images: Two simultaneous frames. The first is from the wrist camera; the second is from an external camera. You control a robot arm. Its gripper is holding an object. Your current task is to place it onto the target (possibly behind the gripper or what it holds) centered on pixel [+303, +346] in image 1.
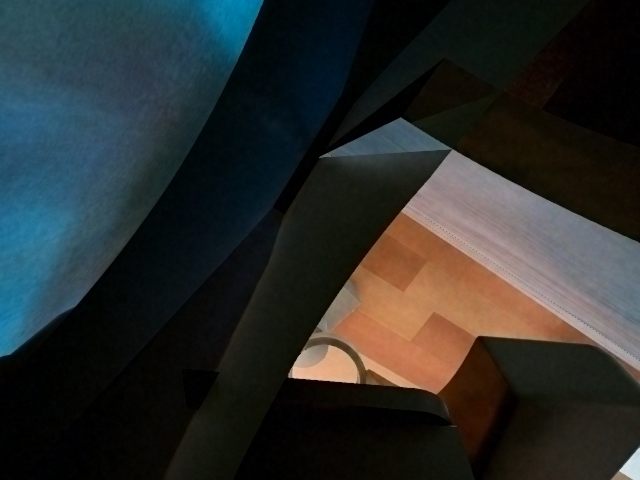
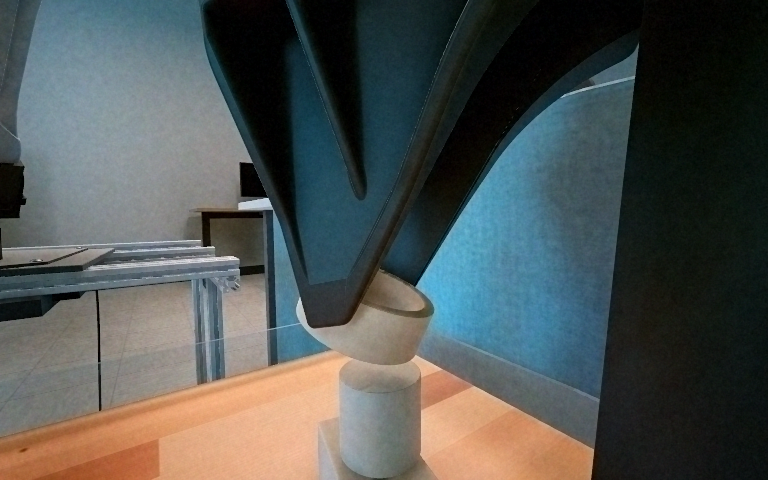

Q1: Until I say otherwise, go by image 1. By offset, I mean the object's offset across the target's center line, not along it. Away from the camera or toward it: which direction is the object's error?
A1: Away from the camera.
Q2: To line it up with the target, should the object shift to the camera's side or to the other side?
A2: the camera's side
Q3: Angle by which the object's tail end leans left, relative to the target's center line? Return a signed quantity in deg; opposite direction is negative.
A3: 3
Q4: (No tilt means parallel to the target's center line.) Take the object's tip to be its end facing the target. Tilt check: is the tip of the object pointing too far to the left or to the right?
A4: right
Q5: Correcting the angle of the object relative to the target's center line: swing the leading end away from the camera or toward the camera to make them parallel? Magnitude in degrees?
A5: toward, 22 deg
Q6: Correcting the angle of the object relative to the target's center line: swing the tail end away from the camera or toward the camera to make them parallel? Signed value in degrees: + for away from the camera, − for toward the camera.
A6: 22
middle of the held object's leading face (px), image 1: (324, 372)
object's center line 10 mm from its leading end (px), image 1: (324, 378)
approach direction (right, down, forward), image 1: [-0.03, -0.25, 0.97]
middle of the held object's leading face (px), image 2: (357, 325)
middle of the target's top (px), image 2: (379, 370)
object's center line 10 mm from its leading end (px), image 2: (368, 297)
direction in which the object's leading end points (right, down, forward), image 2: [-0.37, 0.92, 0.15]
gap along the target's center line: 19.4 mm
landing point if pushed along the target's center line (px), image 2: (358, 384)
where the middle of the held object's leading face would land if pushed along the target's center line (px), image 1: (323, 350)
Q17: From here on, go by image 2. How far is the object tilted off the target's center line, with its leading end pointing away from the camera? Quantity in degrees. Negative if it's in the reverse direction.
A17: 6
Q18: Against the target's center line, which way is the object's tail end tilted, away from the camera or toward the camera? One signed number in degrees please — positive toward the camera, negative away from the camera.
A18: 6
